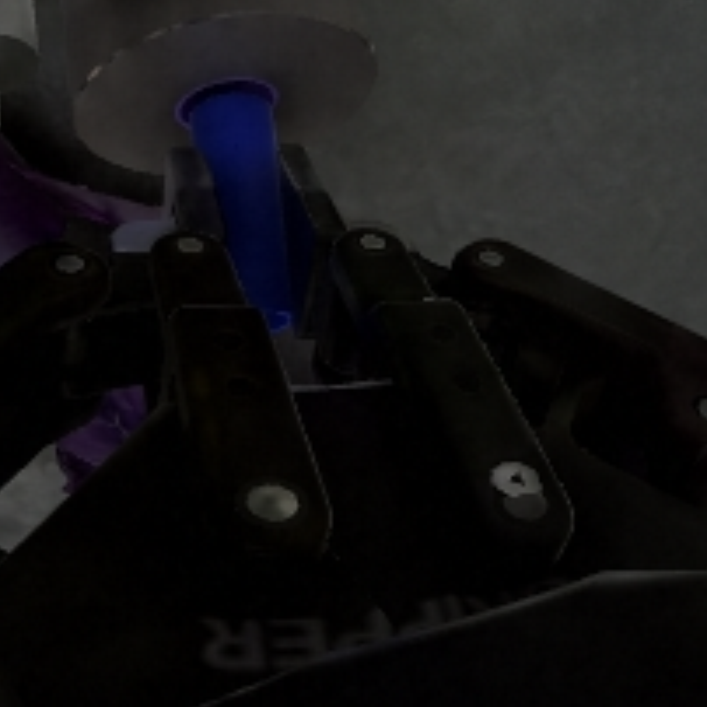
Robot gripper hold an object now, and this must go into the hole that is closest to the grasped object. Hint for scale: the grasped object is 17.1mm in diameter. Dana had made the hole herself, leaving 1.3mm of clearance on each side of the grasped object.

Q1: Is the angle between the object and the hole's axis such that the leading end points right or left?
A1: Right

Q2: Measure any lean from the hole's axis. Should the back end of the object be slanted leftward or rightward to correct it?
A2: It should be slanted rightward.

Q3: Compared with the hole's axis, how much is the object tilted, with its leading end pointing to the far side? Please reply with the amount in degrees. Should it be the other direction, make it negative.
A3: 4
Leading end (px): [230, 115]
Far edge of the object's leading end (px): [234, 136]
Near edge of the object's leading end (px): [226, 92]
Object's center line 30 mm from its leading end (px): [245, 249]
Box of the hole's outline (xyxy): [180, 80, 273, 129]
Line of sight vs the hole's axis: 61°
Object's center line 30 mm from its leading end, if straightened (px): [256, 251]
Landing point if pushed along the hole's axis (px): [228, 105]
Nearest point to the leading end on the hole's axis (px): [228, 115]
